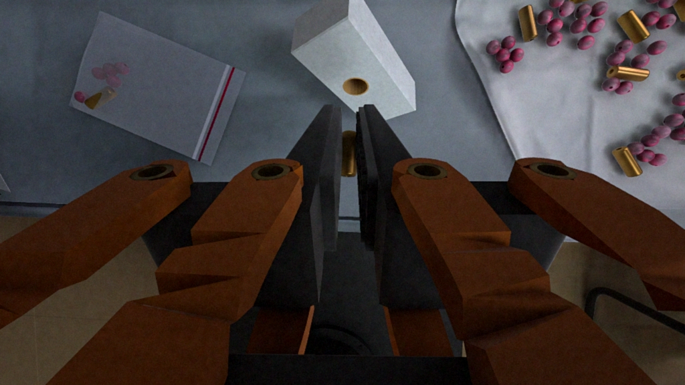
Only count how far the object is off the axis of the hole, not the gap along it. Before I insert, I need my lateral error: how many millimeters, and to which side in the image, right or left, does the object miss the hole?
2 mm, left
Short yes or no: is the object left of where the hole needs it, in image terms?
Yes
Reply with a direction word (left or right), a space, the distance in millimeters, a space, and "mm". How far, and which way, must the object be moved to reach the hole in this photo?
right 2 mm
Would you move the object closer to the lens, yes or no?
No
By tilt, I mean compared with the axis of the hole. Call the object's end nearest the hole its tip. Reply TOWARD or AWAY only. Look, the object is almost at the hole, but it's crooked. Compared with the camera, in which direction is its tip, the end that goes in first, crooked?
TOWARD
